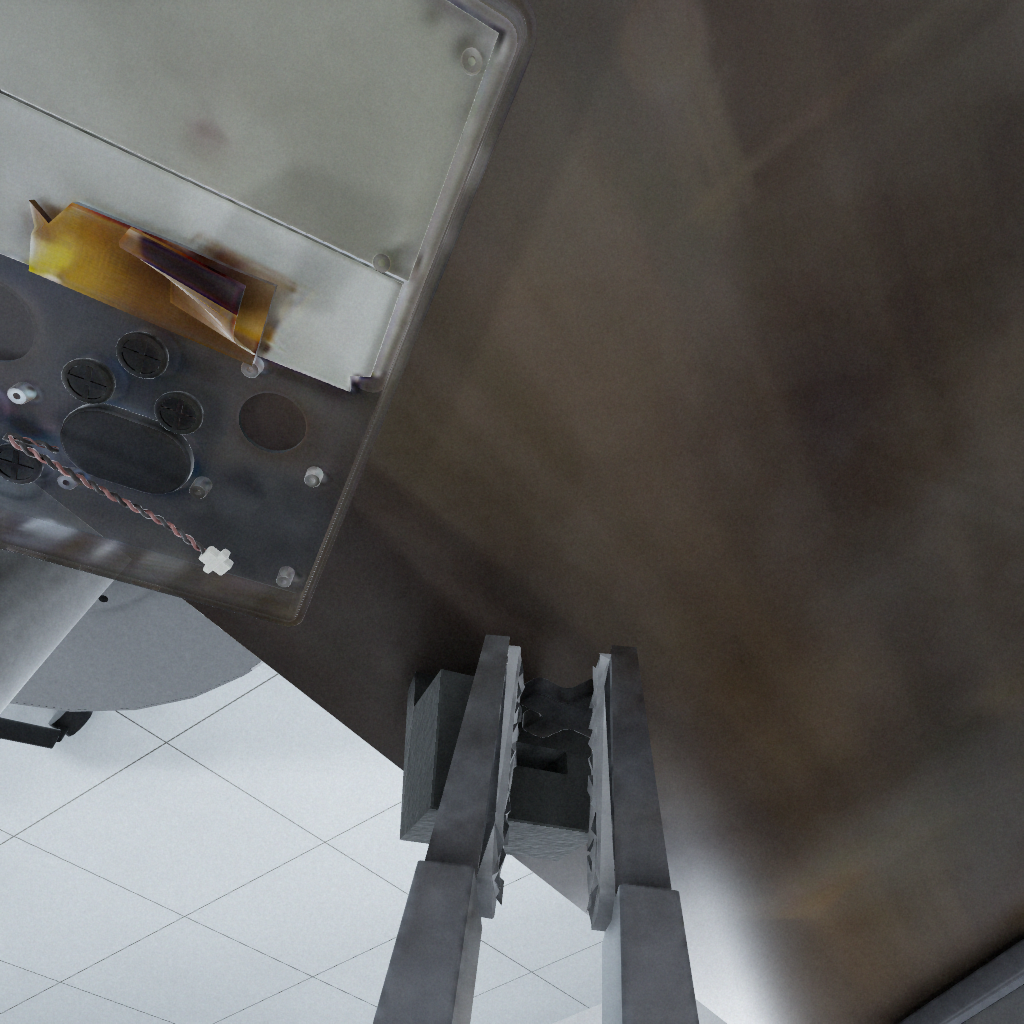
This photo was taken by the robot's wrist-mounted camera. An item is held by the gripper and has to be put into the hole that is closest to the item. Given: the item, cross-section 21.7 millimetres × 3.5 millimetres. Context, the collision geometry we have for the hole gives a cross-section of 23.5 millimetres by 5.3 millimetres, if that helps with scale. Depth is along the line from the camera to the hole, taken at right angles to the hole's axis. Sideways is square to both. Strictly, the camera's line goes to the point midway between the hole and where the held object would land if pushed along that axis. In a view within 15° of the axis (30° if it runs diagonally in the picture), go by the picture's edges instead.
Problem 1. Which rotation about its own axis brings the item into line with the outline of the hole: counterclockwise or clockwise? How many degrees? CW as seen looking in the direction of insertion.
3° counterclockwise
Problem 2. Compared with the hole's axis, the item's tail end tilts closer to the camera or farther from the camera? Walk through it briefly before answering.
Leading end at (531,726)
10 mm back along its center line: (564,710)
If it were straight, that would be at (553,704)
The difference has a component of 6.1 px farther from the camera
At about 3.86 px/mm, that's 6.1 / 3.86 = 1.6 mm
Its tail end leans asin(1.6 / 10) = 9° that way, so its leading end points closer to the camera
=> Farther
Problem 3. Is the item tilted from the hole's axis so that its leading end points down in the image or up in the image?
Up
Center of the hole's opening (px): (519,753)
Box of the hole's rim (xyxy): [469, 732, 567, 774]
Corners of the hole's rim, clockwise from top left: (470,732), (566,751), (567,774), (469,756)
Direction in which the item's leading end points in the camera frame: [-0.66, 0.51, 0.55]
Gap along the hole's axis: 9.3 mm
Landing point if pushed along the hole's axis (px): (512,744)
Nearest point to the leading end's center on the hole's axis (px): (539,735)
